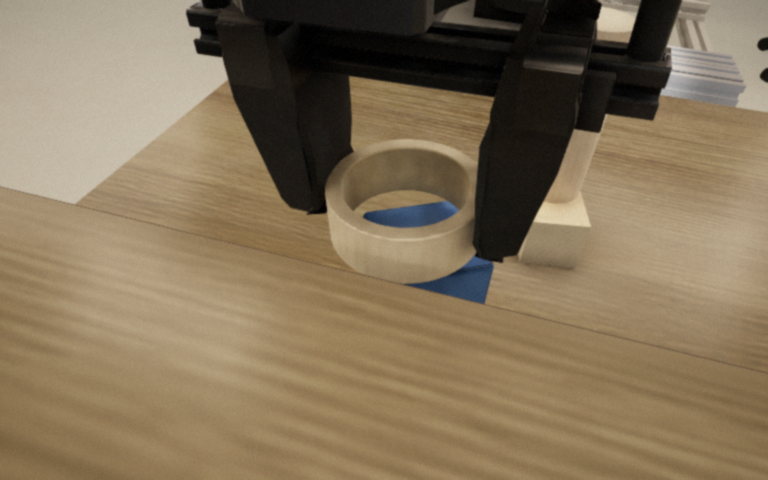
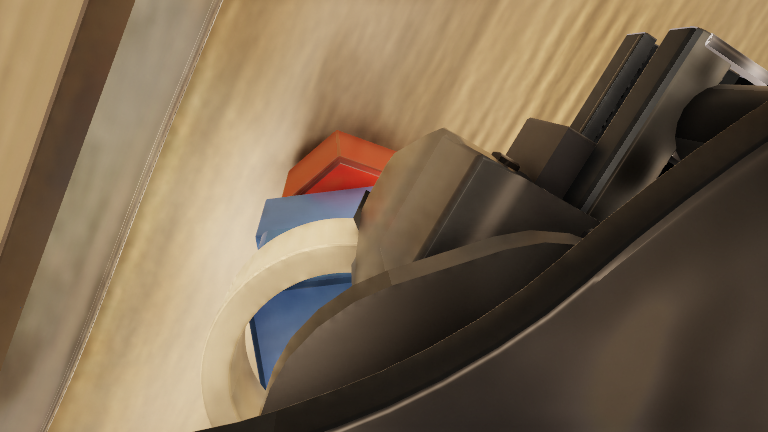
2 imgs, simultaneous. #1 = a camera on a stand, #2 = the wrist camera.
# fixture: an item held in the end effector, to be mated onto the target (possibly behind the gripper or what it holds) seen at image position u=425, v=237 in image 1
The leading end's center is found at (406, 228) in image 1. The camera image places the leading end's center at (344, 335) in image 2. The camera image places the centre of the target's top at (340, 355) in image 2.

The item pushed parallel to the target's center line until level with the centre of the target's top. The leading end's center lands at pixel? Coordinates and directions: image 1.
(405, 237)
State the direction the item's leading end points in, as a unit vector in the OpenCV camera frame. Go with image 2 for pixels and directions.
[-0.08, -0.23, 0.97]
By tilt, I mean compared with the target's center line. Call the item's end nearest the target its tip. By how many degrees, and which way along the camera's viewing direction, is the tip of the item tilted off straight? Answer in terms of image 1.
2° away from the camera
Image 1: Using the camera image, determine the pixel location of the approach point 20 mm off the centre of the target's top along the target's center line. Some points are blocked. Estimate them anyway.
(433, 177)
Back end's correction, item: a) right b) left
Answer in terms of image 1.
a
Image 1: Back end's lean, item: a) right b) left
b
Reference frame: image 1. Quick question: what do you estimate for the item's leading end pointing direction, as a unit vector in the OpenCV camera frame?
[0.03, 0.72, 0.69]
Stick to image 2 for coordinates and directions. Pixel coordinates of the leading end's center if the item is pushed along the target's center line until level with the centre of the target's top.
(343, 326)
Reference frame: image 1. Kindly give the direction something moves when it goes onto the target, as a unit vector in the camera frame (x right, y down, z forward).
[-0.04, 0.74, 0.67]
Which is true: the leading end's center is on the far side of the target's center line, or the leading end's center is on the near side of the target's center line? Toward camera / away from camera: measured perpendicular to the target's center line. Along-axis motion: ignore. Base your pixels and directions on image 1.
near side
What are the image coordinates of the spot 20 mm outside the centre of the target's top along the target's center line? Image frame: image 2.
(344, 428)
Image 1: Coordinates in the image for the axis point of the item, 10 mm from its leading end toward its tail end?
(406, 199)
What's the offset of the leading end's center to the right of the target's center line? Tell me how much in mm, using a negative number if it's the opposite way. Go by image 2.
0.8
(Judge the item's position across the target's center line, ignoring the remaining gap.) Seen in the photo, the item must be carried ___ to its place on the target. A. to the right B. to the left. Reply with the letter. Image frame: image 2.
B
